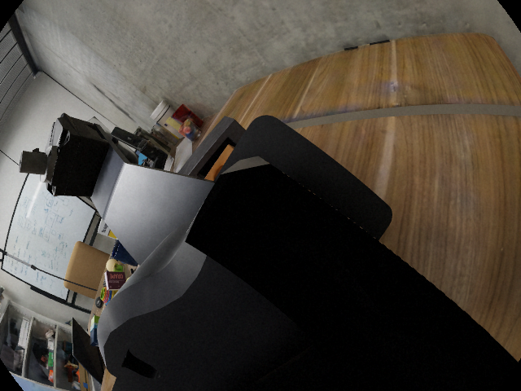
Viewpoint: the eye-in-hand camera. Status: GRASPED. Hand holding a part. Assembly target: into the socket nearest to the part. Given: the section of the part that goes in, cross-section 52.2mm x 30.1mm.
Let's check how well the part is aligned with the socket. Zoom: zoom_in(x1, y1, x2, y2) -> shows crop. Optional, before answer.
zoom_in(170, 120, 280, 230)
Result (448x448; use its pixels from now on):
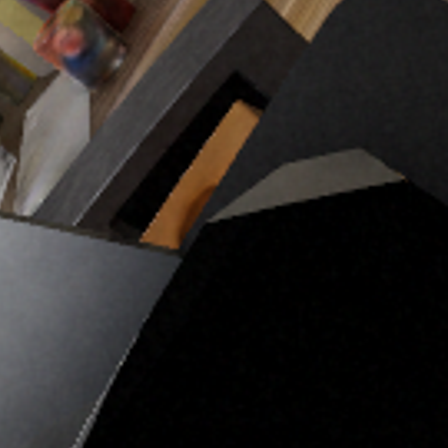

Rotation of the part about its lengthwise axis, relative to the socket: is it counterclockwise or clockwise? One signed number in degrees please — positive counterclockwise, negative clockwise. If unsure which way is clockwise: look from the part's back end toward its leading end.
7.6

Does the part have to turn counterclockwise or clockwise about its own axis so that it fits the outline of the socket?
Clockwise

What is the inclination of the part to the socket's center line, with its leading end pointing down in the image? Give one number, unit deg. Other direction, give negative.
-5.3

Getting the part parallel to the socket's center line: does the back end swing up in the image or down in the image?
Up

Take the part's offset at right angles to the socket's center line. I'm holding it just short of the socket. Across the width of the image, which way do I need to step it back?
To the left.

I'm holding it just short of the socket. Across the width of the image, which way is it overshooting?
To the right.

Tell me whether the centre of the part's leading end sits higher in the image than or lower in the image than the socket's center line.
Lower

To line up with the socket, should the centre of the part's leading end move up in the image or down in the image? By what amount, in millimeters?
3.4 mm up
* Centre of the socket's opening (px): (217, 179)
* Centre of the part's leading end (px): (227, 192)
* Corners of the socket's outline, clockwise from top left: (240, 63), (322, 138), (197, 288), (106, 225)
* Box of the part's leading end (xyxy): [135, 92, 319, 284]
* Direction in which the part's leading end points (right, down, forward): [-0.44, -0.52, 0.73]
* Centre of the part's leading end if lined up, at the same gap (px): (220, 182)
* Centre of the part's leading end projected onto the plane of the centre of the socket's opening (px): (224, 189)
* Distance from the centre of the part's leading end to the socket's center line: 3.9 mm
